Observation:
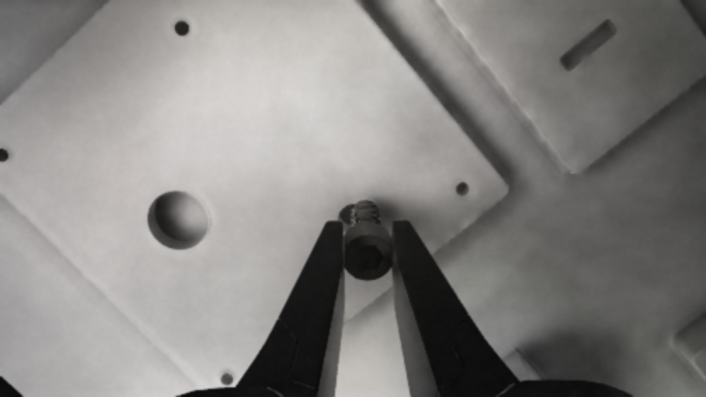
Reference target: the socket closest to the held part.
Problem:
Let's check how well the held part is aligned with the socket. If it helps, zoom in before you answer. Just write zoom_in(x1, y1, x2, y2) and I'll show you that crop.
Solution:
zoom_in(290, 140, 430, 280)
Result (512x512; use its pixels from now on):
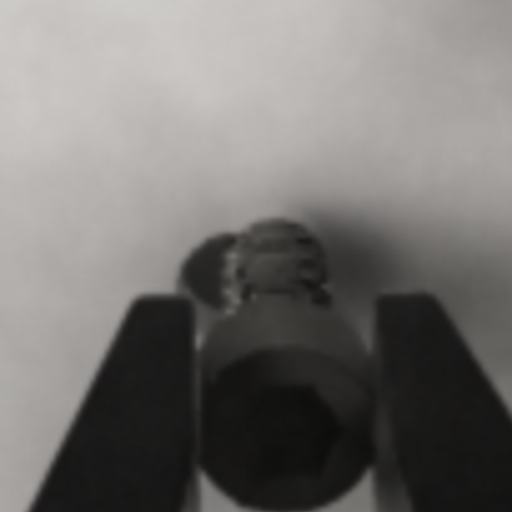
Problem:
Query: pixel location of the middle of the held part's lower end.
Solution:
[273, 265]
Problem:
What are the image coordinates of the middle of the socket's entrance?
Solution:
[234, 290]
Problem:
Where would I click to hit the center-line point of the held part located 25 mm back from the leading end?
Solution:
[284, 410]
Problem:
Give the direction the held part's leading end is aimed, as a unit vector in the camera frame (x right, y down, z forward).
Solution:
[-0.02, -0.37, 0.93]
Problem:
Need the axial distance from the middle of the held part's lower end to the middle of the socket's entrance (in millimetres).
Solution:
2 mm
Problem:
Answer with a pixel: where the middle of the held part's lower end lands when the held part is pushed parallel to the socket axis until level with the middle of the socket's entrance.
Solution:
[272, 258]
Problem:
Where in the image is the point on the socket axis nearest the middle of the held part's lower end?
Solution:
[235, 297]
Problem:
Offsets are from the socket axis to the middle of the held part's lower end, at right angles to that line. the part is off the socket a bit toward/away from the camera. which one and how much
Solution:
toward, 2 mm
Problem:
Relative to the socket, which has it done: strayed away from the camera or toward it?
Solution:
toward
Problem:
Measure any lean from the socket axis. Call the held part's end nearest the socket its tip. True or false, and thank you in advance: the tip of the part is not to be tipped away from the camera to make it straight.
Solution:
False
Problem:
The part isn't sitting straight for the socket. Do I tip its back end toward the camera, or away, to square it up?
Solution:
Toward
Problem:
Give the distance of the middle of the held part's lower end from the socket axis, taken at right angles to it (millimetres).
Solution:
4 mm
